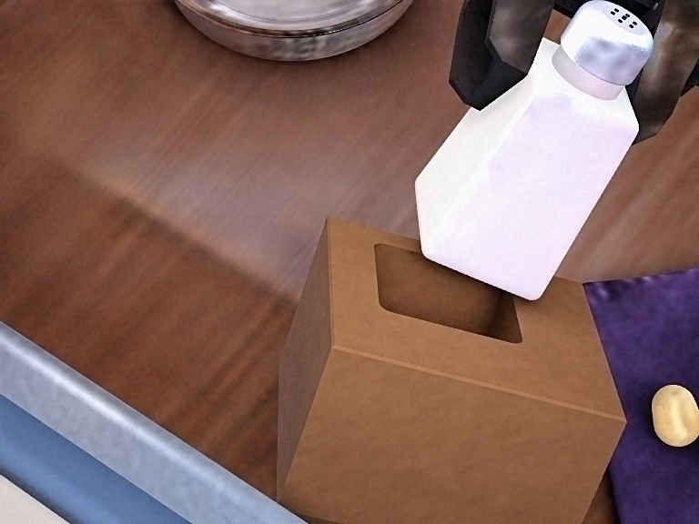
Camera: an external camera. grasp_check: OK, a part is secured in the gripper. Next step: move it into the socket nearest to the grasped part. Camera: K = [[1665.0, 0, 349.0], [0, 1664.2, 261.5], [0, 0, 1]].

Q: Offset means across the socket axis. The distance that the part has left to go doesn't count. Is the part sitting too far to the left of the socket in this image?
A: No
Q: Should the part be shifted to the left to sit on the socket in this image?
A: Yes
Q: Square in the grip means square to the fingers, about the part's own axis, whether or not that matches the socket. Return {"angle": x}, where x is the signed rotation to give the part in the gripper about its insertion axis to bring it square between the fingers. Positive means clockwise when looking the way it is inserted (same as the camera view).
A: {"angle": 7}
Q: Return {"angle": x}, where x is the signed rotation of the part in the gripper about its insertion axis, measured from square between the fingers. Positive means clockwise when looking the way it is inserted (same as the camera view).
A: {"angle": -7}
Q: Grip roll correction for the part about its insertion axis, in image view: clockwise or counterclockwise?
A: clockwise
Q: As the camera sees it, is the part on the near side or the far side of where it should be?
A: the far side
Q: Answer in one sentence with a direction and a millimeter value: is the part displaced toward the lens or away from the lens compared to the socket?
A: It is displaced 21 mm away from the lens.
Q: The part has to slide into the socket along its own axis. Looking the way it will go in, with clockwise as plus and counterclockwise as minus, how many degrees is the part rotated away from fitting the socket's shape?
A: -4°
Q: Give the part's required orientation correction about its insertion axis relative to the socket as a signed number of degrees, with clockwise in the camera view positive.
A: 4°
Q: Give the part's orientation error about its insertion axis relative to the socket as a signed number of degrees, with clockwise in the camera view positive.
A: -4°
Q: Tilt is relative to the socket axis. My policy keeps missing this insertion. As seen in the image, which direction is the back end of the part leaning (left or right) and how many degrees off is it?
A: Right, 12 degrees
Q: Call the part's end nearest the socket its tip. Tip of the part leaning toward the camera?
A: No
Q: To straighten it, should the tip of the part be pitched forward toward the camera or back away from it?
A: The tip should be pitched forward toward the camera.
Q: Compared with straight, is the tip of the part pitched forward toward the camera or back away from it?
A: The tip is pitched back away from the camera.
